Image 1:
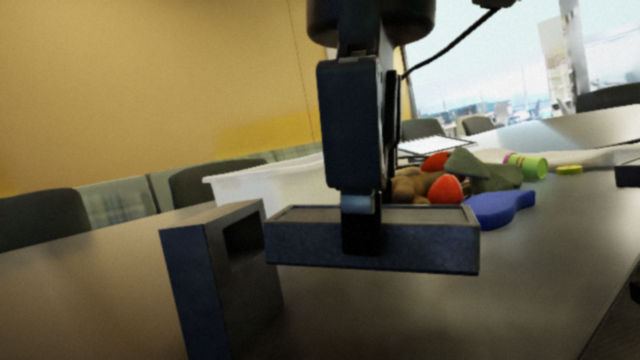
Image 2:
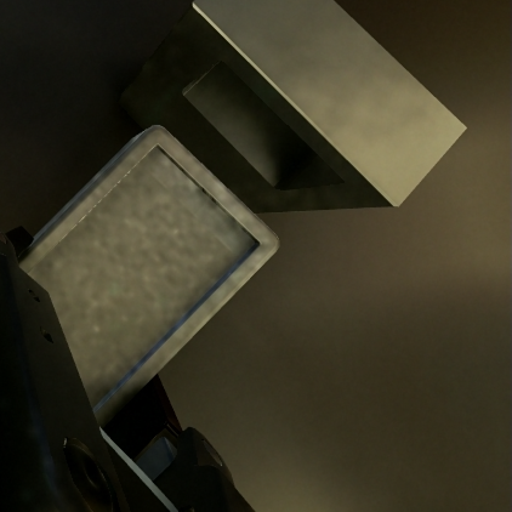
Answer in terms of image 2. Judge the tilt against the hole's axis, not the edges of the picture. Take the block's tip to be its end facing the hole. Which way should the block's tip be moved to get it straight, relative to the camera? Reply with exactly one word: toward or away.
away
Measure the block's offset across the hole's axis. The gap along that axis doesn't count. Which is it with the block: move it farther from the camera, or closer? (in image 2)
Move it farther from the camera, 2.9 mm.
